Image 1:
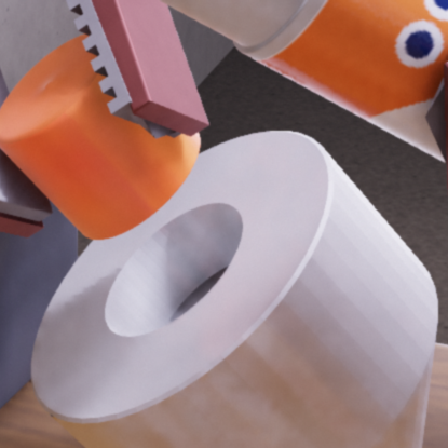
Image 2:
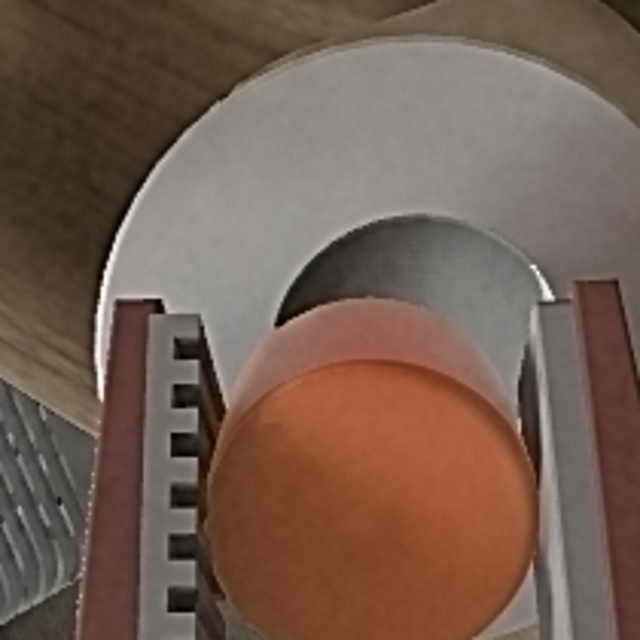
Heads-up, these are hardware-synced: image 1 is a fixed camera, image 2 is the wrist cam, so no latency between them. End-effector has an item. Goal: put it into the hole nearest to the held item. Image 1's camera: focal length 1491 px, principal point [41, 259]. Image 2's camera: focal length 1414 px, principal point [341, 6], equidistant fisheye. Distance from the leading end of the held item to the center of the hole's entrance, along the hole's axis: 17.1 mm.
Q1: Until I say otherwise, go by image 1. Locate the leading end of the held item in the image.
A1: [138, 181]
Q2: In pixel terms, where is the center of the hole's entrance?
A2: [172, 268]
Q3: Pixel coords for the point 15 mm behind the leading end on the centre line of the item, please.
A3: [85, 124]
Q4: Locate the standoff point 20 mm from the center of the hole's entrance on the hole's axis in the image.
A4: [102, 195]
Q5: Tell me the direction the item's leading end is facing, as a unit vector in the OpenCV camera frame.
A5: [0.65, 0.64, 0.42]
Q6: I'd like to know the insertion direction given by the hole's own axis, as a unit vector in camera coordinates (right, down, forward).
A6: [0.65, 0.64, 0.40]
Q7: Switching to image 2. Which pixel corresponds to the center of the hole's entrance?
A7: [418, 360]
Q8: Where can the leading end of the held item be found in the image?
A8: [368, 437]
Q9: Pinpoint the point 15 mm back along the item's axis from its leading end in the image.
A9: [370, 487]
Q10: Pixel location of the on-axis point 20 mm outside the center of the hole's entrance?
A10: [430, 415]
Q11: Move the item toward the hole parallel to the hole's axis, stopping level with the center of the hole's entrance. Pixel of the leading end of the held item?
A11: [365, 388]
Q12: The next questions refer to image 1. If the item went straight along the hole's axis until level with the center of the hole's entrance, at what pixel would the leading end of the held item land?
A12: [197, 244]
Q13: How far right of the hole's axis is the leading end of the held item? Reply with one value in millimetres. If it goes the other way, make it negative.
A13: 6.4
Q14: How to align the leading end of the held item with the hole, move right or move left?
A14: left
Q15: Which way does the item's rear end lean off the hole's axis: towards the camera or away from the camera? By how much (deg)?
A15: 1 degree towards
